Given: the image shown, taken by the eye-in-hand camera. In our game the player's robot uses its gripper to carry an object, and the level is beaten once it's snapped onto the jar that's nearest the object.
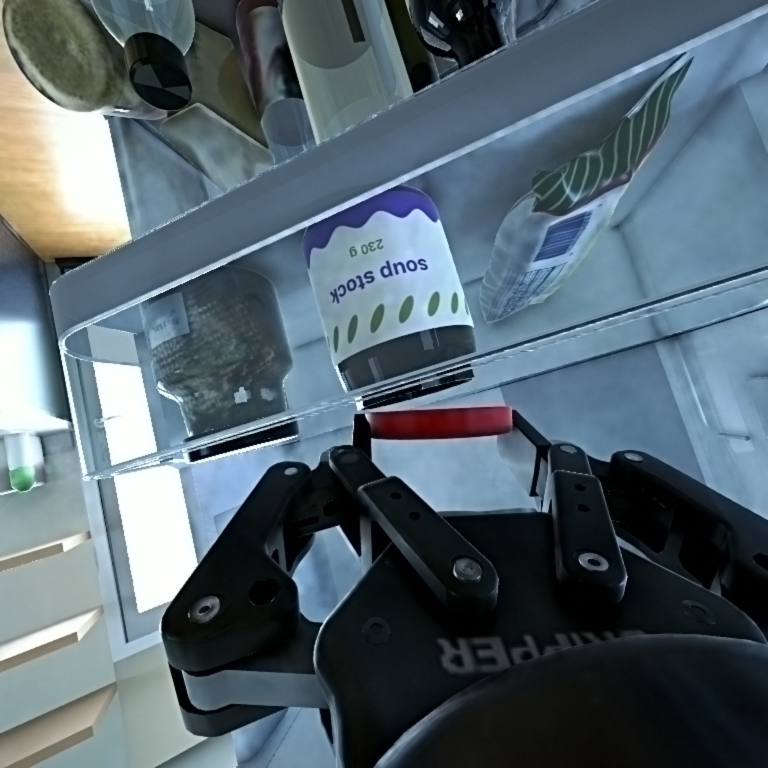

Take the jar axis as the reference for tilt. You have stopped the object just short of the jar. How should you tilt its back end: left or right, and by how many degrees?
Right, 12°

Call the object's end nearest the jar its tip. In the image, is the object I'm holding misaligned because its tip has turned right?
Yes

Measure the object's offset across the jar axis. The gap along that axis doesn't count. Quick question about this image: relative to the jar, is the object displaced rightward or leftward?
It's displaced rightward.
